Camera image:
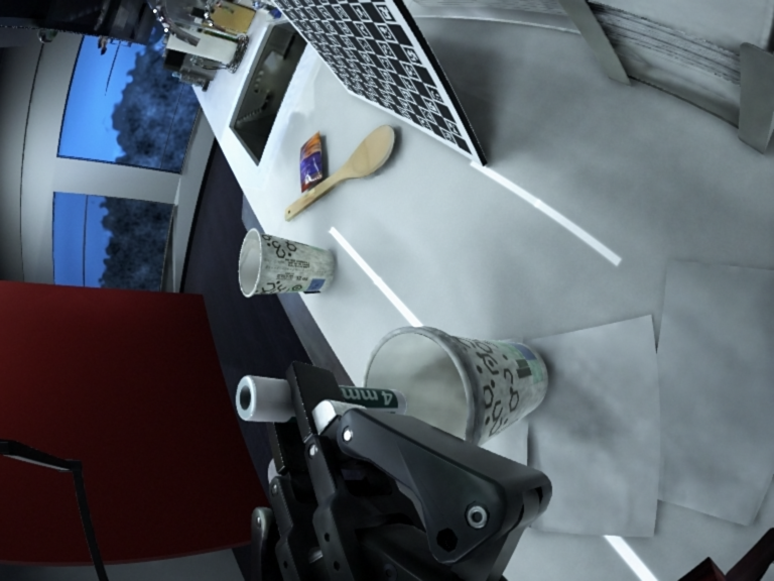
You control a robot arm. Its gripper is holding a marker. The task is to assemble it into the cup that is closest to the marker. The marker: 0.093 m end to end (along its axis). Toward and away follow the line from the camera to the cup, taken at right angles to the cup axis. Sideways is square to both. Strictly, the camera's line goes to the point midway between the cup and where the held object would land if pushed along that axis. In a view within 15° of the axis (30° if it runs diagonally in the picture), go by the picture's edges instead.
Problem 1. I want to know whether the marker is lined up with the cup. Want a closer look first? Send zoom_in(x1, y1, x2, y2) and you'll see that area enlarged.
zoom_in(270, 200, 560, 490)
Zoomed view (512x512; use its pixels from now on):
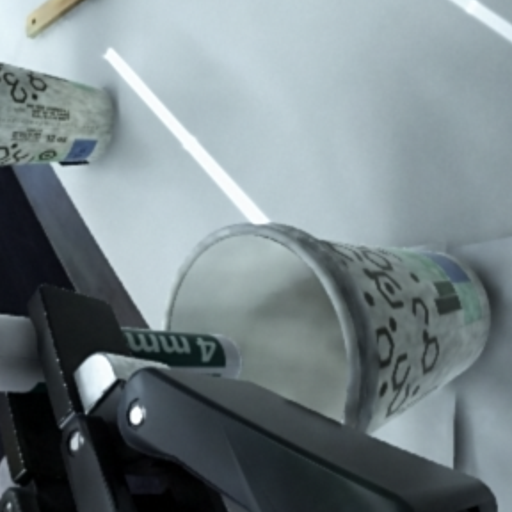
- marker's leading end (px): x=224, y=362
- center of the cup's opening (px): x=243, y=360
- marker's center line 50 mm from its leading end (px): x=102, y=359
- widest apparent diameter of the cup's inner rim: 254 px
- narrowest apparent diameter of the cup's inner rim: 178 px
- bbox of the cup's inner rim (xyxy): [165, 232, 347, 483]
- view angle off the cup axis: 47 degrees
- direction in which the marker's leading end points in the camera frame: [0.65, 0.24, 0.72]
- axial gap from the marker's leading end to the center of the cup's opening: 7.6 mm
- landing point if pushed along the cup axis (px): x=241, y=359

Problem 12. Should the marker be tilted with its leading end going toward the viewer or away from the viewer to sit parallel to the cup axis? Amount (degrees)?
toward, 10 degrees

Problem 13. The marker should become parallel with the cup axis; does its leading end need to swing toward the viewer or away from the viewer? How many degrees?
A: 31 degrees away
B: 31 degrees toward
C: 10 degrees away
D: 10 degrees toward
D

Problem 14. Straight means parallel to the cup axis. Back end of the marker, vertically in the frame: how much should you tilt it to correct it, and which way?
7°, down

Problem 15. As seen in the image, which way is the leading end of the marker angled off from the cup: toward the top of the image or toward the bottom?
bottom
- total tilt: 13 degrees
